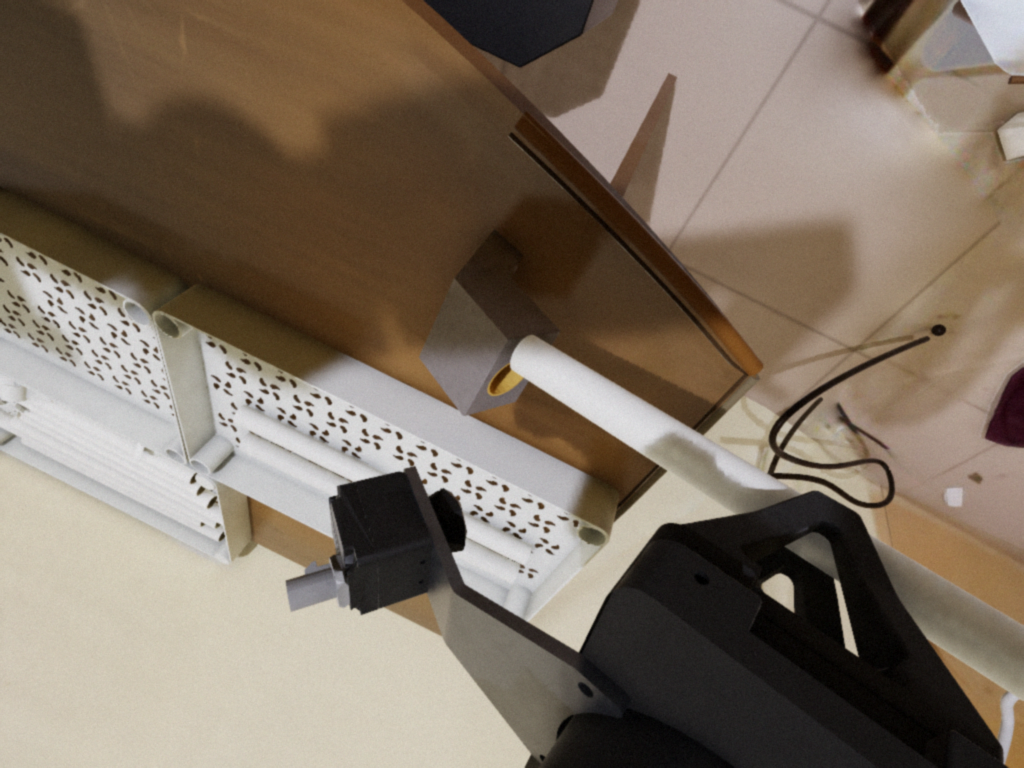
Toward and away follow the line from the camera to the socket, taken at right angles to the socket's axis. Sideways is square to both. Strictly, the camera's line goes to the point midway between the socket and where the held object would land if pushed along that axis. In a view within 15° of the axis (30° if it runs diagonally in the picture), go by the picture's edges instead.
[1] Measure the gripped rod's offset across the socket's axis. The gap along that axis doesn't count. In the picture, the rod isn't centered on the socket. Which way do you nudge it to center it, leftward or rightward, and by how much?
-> Leftward, 11.6 mm

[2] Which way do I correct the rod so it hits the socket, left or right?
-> left

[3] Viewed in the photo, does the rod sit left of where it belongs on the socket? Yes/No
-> No

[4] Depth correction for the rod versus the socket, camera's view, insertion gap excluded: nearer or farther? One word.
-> farther

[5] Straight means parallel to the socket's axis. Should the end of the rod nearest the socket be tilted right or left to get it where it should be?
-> right

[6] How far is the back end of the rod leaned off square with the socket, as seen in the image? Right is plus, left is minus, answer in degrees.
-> 15°

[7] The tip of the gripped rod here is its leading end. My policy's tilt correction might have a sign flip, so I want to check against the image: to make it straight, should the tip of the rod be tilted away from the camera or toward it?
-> The tip should be tilted toward the camera.

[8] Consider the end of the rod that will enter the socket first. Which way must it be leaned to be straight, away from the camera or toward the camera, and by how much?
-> Toward the camera, 3°

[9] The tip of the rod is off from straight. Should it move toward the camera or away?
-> toward
